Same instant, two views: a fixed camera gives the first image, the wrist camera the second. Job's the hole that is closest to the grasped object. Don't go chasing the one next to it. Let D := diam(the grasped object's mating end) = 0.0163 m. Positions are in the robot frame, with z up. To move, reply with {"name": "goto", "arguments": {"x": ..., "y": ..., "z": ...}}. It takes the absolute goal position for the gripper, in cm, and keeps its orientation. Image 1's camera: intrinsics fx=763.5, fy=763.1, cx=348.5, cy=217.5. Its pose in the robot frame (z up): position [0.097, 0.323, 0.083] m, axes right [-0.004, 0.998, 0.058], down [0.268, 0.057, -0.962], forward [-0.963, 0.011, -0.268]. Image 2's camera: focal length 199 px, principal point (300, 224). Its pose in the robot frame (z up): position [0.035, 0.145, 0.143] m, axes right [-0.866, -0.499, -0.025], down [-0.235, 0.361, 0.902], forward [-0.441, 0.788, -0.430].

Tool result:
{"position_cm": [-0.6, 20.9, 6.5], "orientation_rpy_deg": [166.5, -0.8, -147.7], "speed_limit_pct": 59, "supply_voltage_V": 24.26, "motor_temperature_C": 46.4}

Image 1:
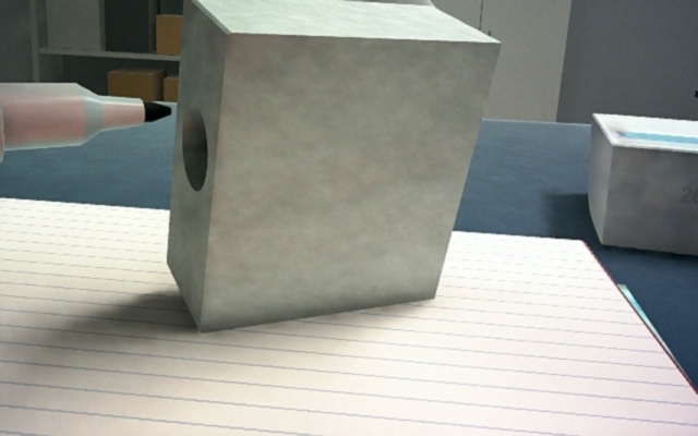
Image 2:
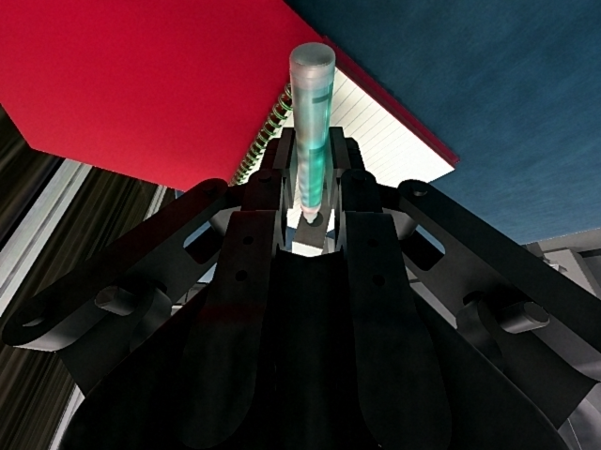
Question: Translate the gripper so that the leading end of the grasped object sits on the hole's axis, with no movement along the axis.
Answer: {"name": "goto", "arguments": {"x": -1.0, "y": 20.7, "z": 5.6}}
